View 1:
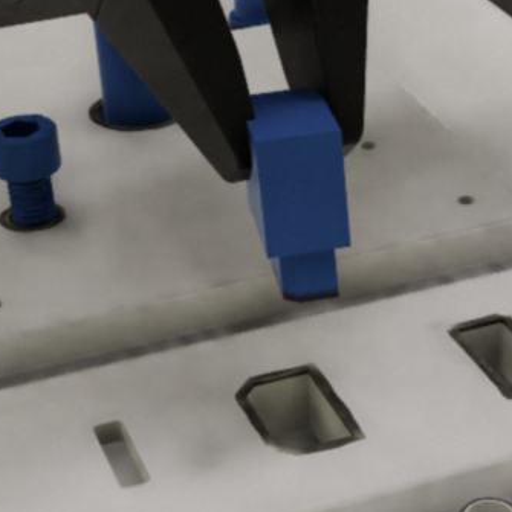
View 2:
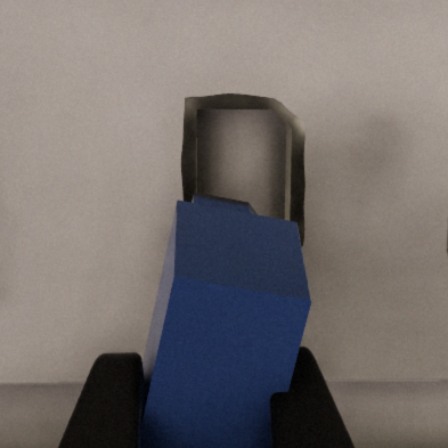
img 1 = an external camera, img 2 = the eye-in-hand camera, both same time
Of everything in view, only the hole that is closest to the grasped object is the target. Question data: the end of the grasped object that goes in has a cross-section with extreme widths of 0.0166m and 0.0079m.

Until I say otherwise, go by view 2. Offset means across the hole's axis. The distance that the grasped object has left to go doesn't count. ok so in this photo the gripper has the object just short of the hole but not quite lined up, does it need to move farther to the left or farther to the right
farther to the right
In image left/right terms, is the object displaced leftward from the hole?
Yes
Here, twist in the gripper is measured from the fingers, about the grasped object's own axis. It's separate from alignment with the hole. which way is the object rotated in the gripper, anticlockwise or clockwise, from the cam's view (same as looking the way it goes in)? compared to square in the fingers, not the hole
clockwise
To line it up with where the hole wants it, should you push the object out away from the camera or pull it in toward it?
Pull in
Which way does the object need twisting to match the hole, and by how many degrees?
Counterclockwise, 11°
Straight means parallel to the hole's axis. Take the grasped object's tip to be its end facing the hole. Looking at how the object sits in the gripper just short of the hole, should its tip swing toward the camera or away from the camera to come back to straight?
Its tip should swing 7° away from the camera.
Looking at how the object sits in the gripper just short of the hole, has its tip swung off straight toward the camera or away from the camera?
Its tip has swung 7° toward the camera.
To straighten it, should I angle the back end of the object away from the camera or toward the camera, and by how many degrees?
Toward the camera, 7 degrees
